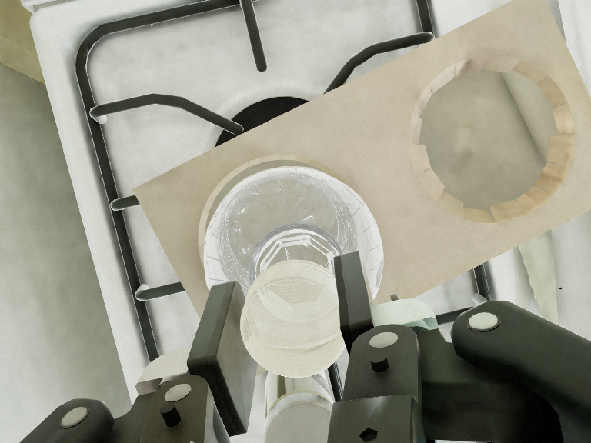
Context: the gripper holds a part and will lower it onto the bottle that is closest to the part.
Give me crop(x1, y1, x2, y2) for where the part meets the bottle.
crop(180, 180, 420, 420)
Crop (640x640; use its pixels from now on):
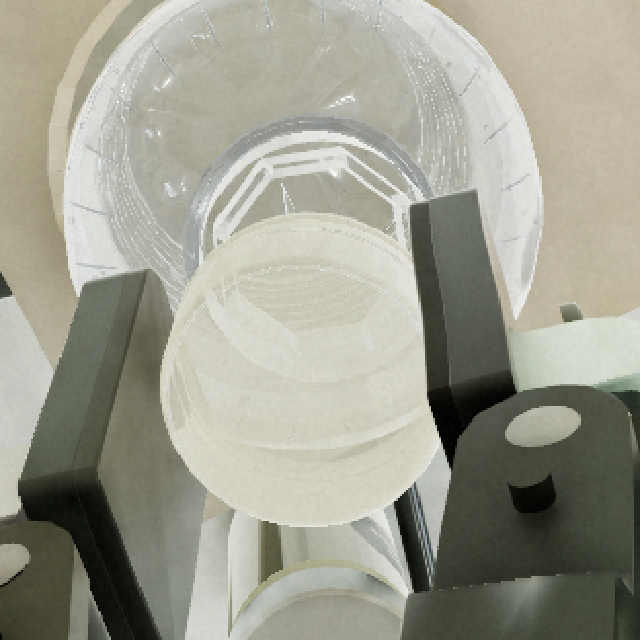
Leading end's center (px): (312, 346)
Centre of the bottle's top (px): (320, 260)
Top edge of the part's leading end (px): (310, 211)
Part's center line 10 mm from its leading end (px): (305, 384)
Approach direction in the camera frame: [-0.05, -0.06, 1.00]
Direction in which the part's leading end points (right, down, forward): [0.06, -0.21, 0.98]

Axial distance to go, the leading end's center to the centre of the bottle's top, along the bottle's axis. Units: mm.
Hard to tell when looking along the axis: probably 0 to 11 mm. A look from the side would settle it.
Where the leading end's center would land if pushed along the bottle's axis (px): (310, 337)
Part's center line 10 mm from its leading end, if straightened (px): (317, 368)
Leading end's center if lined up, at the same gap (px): (322, 266)

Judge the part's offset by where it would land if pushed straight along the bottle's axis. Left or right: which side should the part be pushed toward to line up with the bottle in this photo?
right

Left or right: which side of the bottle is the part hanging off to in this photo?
left

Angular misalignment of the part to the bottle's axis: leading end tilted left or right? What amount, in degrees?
6.3° right

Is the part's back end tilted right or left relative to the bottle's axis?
Left

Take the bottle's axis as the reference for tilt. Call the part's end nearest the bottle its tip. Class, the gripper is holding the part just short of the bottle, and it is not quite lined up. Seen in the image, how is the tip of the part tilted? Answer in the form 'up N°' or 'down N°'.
up 8.8°

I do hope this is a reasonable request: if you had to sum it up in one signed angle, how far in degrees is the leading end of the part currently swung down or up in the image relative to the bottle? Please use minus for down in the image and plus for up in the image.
+8.8°

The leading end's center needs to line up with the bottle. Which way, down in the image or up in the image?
Up
